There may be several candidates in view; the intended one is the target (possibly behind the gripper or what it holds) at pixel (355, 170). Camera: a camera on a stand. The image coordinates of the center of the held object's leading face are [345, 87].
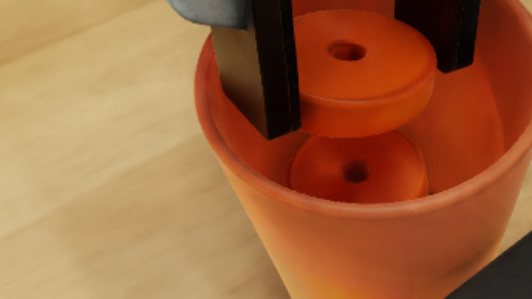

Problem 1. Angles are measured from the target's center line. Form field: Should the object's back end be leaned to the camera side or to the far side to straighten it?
The back end should be leaned 11.7° to the camera side.

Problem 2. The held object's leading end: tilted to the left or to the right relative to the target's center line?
left

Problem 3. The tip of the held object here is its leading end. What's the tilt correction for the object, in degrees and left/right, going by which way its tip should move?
4.0° right

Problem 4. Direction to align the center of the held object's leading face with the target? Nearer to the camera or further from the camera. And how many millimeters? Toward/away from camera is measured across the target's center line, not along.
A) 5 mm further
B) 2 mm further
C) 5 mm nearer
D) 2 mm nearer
A

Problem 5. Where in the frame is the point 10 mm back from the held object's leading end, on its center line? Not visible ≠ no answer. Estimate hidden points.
[345, 48]

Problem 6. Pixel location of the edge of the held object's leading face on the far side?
[340, 43]

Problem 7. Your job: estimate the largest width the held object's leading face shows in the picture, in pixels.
173 px

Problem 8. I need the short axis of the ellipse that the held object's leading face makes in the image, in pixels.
96 px

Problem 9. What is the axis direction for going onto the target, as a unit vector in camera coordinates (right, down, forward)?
[-0.01, 0.63, 0.78]

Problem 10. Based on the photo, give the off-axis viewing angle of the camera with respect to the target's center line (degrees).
37.0°

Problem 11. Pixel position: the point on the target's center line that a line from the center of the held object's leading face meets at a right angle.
[347, 70]

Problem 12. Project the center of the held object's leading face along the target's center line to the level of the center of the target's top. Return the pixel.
[354, 186]

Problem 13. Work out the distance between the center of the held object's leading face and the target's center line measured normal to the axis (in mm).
5 mm
